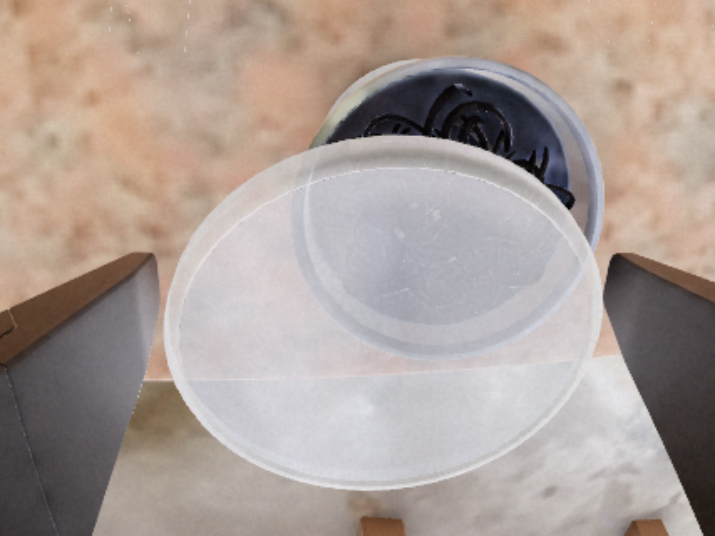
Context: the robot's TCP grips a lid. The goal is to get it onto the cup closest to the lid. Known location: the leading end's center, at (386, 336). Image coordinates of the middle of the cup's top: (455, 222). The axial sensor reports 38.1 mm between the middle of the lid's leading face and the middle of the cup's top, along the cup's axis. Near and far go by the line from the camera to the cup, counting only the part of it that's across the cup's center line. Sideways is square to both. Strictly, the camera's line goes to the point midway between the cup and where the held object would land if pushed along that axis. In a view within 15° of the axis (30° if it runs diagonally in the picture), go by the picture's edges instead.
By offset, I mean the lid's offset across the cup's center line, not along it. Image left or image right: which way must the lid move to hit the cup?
Image right

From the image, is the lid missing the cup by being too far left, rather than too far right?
Yes

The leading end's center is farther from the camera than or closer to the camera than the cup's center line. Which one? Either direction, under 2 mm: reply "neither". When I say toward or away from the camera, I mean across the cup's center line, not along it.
neither

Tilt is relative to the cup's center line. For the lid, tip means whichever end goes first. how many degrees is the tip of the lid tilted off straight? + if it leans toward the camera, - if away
+9.8°

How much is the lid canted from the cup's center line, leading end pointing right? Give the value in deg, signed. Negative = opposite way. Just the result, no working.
4.4
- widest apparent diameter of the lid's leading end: 427 px
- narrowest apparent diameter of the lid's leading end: 330 px
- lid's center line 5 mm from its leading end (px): (388, 354)
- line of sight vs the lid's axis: 41.3°
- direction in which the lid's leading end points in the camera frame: [-0.02, -0.50, 0.87]
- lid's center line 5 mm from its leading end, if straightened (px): (389, 350)
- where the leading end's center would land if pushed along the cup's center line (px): (368, 257)
